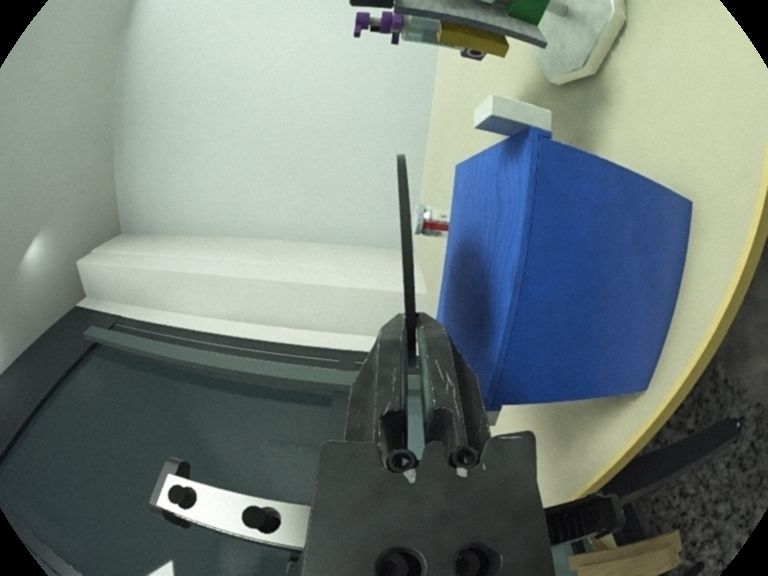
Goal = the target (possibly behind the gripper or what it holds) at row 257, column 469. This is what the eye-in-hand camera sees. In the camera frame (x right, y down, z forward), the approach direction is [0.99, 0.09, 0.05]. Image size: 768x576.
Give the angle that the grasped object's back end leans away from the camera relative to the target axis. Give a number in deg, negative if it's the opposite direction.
6
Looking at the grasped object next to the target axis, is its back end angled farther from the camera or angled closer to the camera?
farther
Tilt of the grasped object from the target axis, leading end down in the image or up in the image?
up
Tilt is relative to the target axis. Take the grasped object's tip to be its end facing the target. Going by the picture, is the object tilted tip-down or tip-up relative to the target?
tip-up
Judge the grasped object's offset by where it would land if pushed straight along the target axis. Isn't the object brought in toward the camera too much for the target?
Yes
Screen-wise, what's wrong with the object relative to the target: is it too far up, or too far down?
It's too far down on the screen.
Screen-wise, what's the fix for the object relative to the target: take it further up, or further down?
Take it further up on the screen.
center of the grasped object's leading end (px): (411, 261)
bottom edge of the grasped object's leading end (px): (415, 362)
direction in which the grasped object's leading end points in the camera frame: [1.00, -0.05, -0.07]
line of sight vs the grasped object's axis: 89 deg
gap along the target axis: 37.3 mm
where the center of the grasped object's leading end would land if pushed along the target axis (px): (482, 269)
